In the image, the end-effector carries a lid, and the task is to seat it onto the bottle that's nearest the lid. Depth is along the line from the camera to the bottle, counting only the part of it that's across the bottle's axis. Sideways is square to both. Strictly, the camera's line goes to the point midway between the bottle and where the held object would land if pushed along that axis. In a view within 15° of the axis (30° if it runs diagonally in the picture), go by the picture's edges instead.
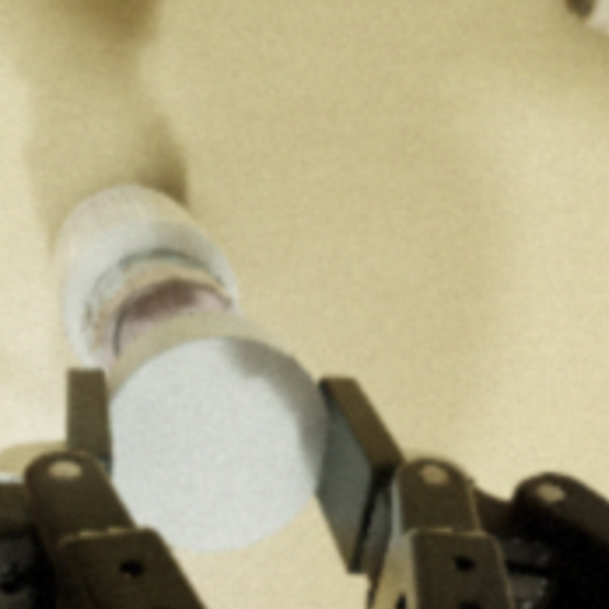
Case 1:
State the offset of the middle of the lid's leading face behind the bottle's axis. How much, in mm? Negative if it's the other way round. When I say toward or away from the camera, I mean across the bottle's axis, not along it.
+0.2
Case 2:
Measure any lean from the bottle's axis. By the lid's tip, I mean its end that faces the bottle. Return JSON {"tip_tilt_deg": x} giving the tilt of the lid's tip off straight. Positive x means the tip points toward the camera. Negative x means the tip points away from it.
{"tip_tilt_deg": -5}
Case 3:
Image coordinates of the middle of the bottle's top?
(175, 353)
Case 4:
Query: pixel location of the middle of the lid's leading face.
(205, 417)
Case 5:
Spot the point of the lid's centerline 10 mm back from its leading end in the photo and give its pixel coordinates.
(212, 436)
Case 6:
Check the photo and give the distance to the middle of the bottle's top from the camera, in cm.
21.3 cm
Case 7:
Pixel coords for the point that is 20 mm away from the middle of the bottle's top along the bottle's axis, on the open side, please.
(190, 385)
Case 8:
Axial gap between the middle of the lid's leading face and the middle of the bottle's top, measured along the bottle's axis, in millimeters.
37.1 mm
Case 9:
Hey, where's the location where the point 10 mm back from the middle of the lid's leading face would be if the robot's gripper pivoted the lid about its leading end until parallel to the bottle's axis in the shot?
(215, 439)
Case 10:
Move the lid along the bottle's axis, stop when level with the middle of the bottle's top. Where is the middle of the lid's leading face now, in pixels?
(175, 354)
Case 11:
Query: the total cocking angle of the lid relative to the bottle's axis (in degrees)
5
